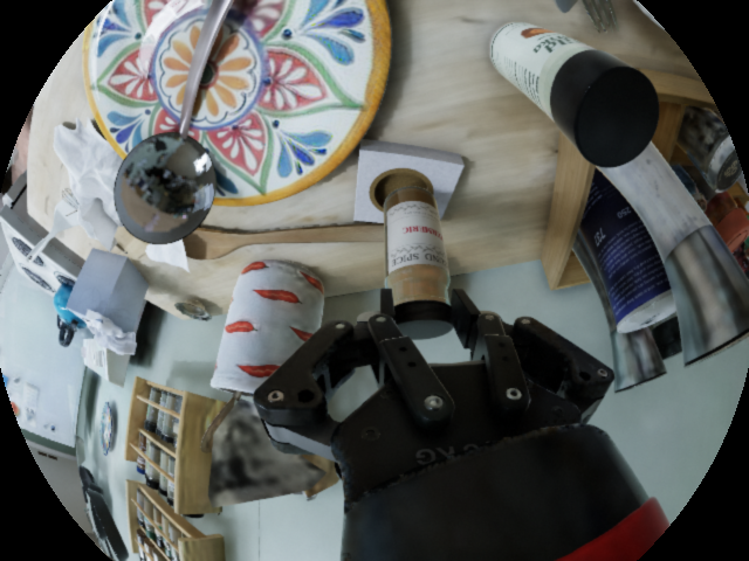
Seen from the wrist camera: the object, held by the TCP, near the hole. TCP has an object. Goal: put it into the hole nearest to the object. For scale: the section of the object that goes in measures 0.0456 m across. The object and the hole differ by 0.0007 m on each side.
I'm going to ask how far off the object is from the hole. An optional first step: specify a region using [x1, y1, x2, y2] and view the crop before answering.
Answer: [320, 100, 600, 380]
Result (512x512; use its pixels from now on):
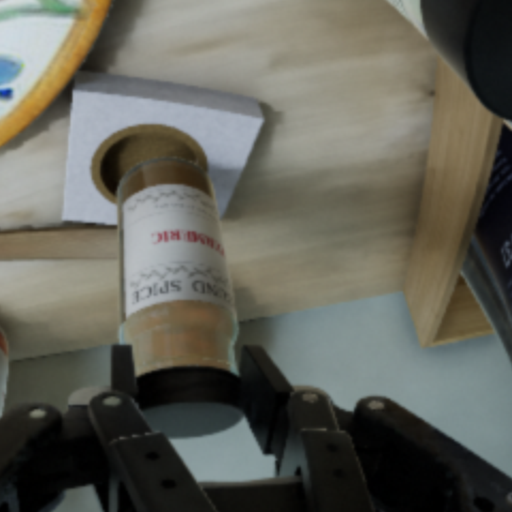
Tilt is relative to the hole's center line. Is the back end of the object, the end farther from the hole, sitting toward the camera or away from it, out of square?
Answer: Away from it
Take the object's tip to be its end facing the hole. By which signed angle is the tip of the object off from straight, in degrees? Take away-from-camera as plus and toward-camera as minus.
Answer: -2°
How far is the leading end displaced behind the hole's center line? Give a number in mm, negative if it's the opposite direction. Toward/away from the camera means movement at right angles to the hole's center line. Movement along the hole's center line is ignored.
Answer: 6
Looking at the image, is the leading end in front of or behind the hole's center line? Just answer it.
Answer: Behind
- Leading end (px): x=164, y=190
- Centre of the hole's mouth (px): x=149, y=171
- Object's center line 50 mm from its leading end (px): x=173, y=276
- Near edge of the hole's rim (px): x=145, y=131
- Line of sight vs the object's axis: 45°
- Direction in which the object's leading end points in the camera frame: [0.01, -0.87, 0.49]
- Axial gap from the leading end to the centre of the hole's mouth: 7 mm
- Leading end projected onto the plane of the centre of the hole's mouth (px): x=163, y=180
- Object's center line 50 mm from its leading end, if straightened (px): x=171, y=274
